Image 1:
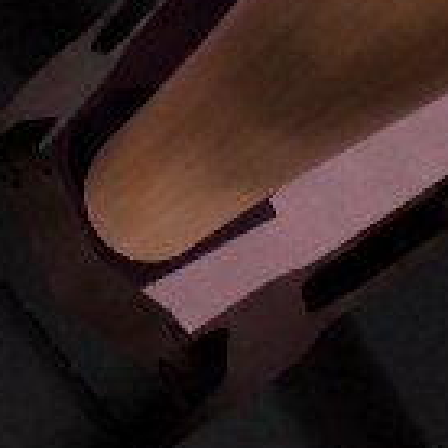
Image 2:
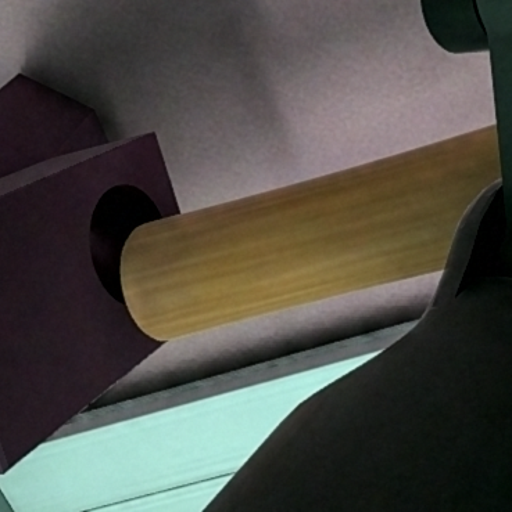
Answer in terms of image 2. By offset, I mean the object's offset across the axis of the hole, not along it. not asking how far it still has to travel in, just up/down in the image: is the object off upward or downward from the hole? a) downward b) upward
a
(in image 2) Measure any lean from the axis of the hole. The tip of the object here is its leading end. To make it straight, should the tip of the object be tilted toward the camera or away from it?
The tip should be tilted 6° away from the camera.
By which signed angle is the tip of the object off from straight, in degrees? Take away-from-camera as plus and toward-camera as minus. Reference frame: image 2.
-6°
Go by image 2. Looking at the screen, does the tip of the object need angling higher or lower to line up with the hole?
Higher
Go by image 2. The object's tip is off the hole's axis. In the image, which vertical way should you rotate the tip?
Up
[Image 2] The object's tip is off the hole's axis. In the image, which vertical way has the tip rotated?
Down
